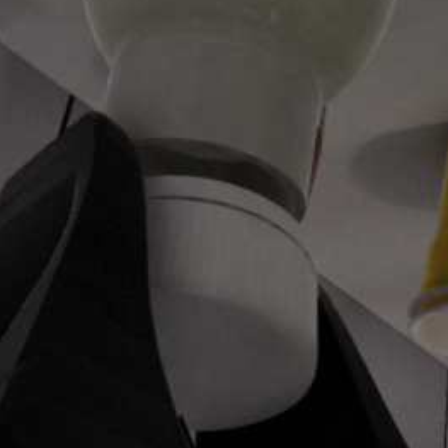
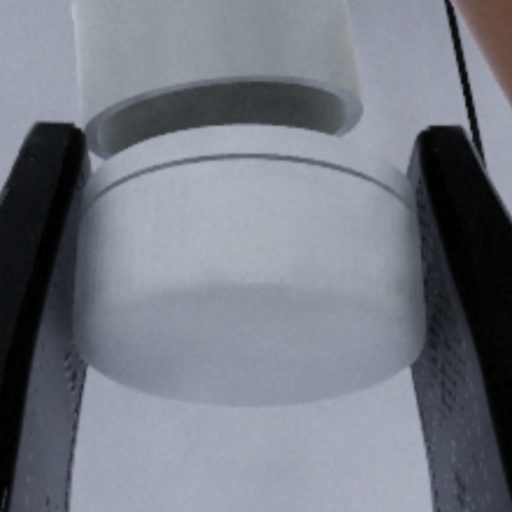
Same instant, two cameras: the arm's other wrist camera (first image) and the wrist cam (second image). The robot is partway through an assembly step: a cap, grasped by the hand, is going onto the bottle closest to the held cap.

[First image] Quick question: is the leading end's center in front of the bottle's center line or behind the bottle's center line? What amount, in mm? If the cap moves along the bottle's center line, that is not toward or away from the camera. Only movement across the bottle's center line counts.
2.4 mm behind
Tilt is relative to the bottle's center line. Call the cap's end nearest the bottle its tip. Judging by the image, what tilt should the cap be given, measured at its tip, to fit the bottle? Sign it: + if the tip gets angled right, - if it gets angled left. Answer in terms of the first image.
4°
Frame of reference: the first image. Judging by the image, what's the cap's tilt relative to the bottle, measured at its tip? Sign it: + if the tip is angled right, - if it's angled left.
-4°
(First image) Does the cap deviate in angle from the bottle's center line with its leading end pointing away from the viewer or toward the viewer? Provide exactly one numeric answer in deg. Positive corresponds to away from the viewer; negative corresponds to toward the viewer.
16
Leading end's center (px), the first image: (183, 266)
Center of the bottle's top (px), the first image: (195, 196)
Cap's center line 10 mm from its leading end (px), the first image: (178, 323)
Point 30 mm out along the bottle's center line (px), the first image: (157, 391)
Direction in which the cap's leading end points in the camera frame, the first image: [0.08, -0.75, 0.66]
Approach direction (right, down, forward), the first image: [0.18, -0.88, 0.43]
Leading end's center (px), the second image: (248, 217)
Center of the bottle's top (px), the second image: (223, 129)
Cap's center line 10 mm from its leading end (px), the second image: (249, 294)
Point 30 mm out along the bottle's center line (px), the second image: (255, 382)
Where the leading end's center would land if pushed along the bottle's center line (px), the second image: (237, 132)
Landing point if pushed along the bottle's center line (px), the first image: (195, 203)
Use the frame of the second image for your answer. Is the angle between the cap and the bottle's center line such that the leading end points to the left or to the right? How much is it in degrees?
6 degrees right
